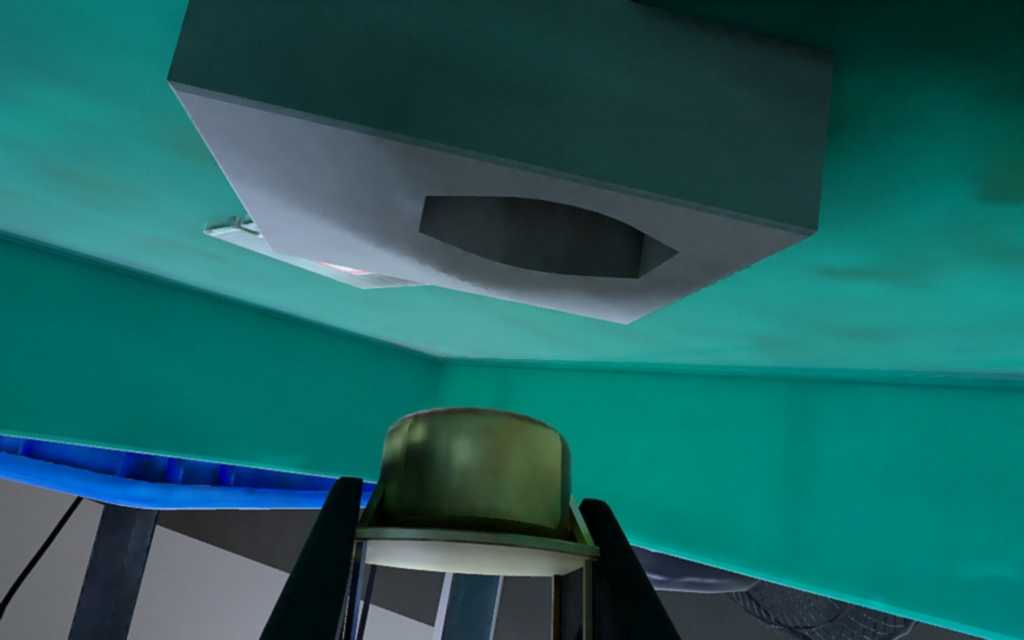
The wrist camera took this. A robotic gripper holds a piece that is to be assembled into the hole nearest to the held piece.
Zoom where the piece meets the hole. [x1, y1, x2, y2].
[220, 20, 840, 640]
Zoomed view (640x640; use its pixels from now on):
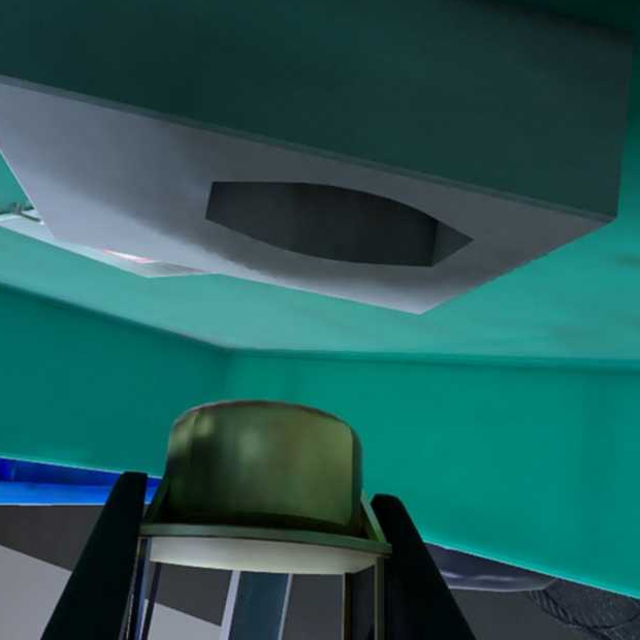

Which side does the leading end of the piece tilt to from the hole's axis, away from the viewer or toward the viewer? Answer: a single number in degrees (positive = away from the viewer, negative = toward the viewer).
16

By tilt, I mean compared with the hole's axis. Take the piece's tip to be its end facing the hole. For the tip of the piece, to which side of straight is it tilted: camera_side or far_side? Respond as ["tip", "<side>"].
["tip", "far_side"]

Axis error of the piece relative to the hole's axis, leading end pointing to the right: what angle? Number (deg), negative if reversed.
-6

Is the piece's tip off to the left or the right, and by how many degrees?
The left, 6°

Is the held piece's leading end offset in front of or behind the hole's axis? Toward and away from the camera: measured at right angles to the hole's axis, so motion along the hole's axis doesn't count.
Behind

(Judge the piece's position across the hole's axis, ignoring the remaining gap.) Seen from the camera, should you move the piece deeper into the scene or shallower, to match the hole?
Shallower
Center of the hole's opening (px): [332, 228]
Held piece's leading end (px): [265, 425]
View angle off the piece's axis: 72°
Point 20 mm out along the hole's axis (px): [304, 393]
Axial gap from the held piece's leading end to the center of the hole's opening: 24 mm
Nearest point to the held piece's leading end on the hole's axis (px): [299, 425]
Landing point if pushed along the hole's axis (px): [294, 260]
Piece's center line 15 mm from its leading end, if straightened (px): [245, 536]
